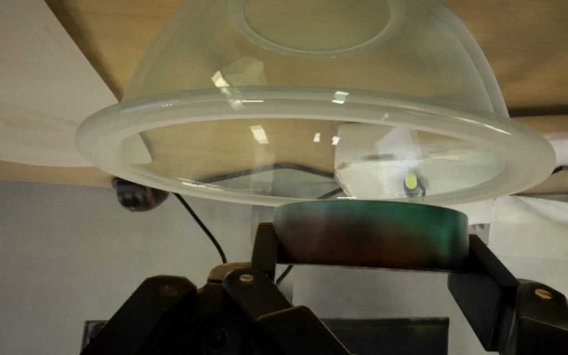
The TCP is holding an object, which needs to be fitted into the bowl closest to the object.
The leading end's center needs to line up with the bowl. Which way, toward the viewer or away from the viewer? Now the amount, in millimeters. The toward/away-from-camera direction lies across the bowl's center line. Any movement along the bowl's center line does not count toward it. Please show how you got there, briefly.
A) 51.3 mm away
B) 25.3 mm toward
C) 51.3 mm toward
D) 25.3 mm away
Leading end at [367, 213], bowl at [307, 181]
Gap along the axis ≈ 15.7 mm
Pushed straight in, it lands at [368, 170]
Its miss has a component of 13.4 px toward the viewer
Scale that way ≈ 0.53 px/mm
Offset = 13.4 / 0.53 = 25.3 mm
Answer: D

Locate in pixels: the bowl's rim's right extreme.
[509, 189]

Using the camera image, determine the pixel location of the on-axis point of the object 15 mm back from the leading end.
[366, 257]

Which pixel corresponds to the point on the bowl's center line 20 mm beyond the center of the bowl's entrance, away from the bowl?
[305, 229]

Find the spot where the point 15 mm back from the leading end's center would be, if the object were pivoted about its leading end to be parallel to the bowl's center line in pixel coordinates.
[366, 257]
